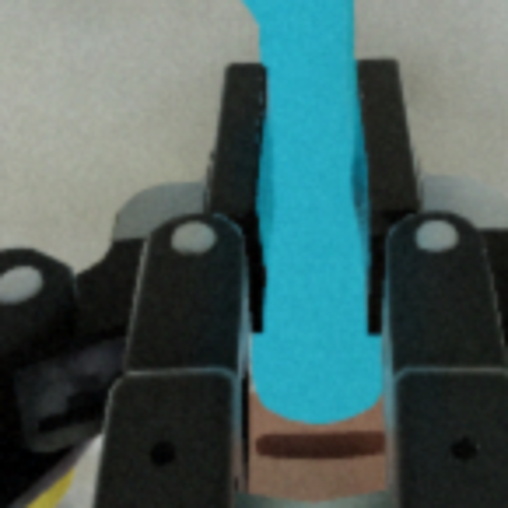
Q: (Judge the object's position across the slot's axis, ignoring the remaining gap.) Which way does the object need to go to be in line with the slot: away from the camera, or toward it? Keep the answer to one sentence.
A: It needs to go toward the camera.
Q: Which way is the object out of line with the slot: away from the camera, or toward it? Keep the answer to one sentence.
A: It is out of line away from the camera.
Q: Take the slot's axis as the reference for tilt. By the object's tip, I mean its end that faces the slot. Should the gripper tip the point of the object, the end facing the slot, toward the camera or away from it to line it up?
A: Toward the camera
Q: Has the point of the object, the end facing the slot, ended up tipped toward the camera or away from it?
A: Away from it
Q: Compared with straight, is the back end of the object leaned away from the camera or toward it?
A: Toward the camera
